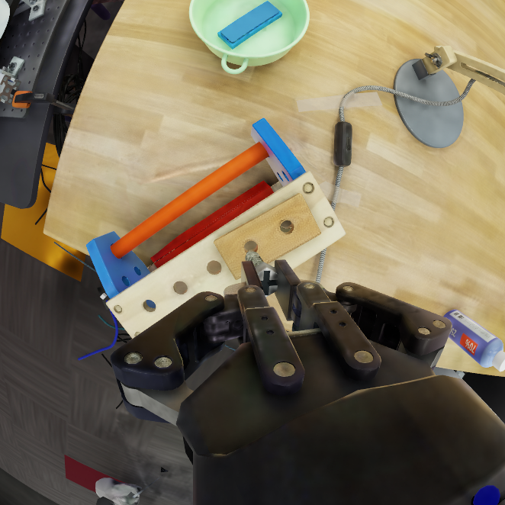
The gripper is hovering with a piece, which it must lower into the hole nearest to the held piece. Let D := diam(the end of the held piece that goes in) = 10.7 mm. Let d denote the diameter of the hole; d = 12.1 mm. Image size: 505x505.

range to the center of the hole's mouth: 24.7 cm

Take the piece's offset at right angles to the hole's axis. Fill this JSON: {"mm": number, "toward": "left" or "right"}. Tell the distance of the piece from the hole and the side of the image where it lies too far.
{"mm": 1, "toward": "left"}

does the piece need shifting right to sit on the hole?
yes
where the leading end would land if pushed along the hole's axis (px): (249, 244)
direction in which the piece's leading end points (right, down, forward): [-0.08, -0.24, 0.97]

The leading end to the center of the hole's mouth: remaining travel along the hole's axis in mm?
Unclear when looking along the axis: roughly 15 to 40 mm. A side view would help.

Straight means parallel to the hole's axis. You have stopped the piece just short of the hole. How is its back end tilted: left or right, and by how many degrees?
Right, 9°

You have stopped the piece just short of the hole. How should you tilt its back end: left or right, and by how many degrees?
Left, 9°

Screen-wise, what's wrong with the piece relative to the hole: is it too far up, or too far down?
It's too far up on the screen.

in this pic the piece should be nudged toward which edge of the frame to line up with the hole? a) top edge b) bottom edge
b
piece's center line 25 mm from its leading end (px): (257, 266)

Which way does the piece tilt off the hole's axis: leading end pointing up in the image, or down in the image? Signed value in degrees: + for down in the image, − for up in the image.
-5
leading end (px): (250, 254)
